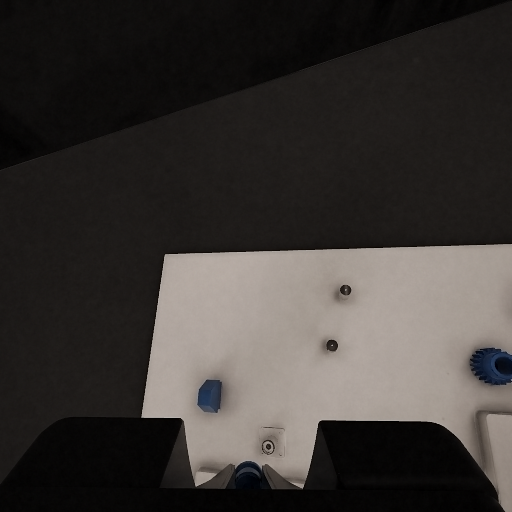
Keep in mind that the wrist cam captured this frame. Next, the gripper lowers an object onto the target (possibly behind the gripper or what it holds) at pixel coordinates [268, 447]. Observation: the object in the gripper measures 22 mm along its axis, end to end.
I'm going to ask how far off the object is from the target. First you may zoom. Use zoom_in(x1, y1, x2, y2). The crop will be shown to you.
zoom_in(200, 412, 300, 512)
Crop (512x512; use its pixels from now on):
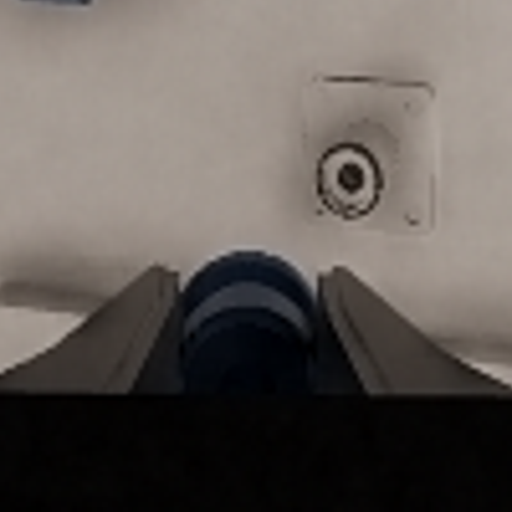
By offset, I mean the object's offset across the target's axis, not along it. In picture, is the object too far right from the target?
Yes
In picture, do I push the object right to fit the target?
No
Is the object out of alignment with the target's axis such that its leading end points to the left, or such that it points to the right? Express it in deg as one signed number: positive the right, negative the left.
-12
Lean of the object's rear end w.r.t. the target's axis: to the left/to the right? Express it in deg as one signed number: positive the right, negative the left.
+12
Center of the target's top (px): [348, 181]
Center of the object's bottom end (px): [247, 342]
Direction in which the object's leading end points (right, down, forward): [-0.01, 0.34, 0.94]
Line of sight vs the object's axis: 15 degrees
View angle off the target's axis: 15 degrees
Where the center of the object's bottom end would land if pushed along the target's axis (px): [362, 184]
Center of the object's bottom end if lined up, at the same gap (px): [229, 337]
